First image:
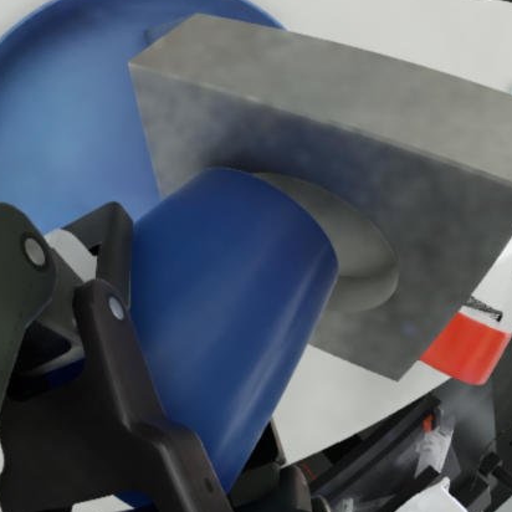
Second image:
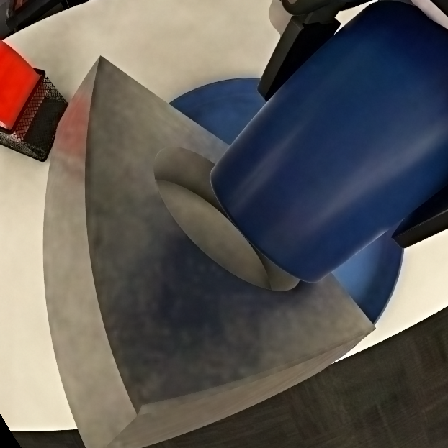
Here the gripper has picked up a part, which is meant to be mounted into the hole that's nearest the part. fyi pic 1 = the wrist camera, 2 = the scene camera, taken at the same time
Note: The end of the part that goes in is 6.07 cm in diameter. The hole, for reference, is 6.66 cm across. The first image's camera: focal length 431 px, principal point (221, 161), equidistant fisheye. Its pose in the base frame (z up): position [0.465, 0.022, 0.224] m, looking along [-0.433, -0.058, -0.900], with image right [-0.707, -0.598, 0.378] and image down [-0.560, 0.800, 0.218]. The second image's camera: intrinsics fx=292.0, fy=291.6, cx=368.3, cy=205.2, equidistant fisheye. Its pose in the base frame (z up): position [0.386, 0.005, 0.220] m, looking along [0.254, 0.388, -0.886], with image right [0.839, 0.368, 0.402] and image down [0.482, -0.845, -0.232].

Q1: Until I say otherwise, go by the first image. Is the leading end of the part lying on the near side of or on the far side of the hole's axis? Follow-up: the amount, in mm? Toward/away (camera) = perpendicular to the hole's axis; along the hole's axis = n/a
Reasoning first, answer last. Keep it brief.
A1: The first image: leading end at (260, 233), hole at (299, 251)
The second image: leading end at (264, 226), hole at (232, 213)
Let g be the gap along the axis, d the offset away from the first image's camera, and s the offset to the right in the first image
s ≈ -13.9 mm
In the first image it looks 1.2 mm out along the axis: 0.85 g + 0.53 d + 0.03 s = 1.2
In the second image it looks 12.1 mm across the axis (down is positive): -0.55 d - 0.84 s = 12.1
Solving: g = 2.4 mm, d = -0.8 mm
Answer: Near side, 0.8 mm
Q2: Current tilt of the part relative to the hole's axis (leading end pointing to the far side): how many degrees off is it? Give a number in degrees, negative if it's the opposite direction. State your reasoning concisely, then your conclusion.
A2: If it were straight, the part would be seen about 58° from end-on
It's seen about 62° from end-on
Its tail end leans 62 - 58 = 4° to the far side, so its leading end points to the near side
Answer: -4
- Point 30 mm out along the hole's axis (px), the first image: (255, 326)
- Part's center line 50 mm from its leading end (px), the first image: (162, 356)
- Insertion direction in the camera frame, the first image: [0.52, -0.62, 0.59]
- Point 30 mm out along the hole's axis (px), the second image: (292, 151)
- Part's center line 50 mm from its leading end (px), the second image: (362, 134)
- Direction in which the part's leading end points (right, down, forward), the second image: [-0.73, 0.69, -0.07]
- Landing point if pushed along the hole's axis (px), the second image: (260, 230)
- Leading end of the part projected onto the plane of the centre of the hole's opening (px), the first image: (264, 228)
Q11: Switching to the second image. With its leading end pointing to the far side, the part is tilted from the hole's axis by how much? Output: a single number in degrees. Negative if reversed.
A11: -5
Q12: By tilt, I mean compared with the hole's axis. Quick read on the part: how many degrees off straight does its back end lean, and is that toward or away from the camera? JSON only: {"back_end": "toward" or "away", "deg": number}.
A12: {"back_end": "away", "deg": 5}
